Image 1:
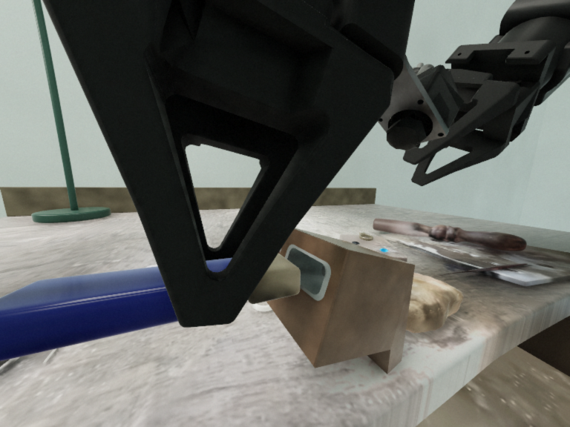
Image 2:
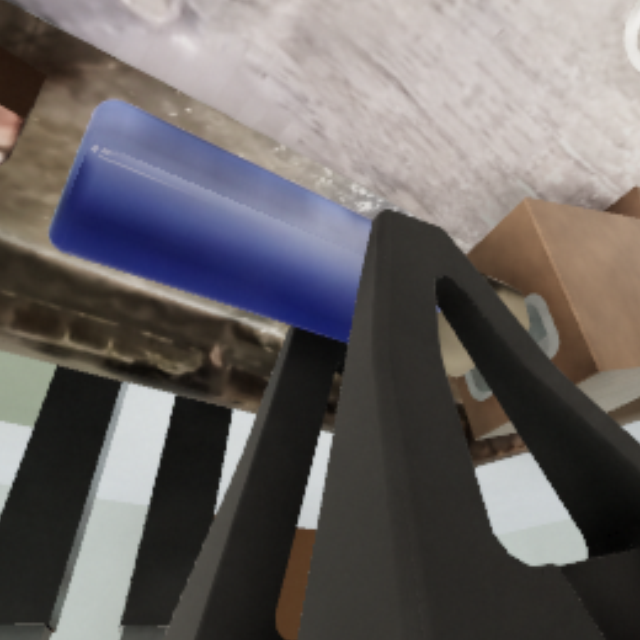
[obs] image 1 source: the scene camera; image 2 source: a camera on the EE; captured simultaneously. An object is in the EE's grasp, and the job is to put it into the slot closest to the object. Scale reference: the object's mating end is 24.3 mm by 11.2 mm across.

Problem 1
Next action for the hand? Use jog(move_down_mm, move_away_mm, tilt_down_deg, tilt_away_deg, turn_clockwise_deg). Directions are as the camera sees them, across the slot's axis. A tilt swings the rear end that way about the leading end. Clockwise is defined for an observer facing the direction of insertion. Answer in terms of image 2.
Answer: jog(3.1, 0.9, 18, 0, 4)

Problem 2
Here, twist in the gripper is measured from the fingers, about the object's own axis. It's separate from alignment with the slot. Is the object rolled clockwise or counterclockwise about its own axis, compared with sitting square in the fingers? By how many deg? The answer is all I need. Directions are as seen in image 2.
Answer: 1° counterclockwise
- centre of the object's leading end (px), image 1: (289, 271)
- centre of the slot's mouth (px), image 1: (302, 268)
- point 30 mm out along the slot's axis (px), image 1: (233, 260)
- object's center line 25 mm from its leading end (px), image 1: (226, 281)
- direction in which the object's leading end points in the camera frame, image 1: [0.92, -0.02, 0.38]
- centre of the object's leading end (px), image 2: (491, 336)
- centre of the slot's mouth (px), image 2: (504, 349)
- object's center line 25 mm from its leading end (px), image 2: (398, 298)
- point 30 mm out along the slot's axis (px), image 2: (392, 356)
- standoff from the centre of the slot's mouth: 4.8 mm
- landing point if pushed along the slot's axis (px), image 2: (506, 335)
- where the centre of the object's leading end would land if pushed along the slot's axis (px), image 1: (298, 272)
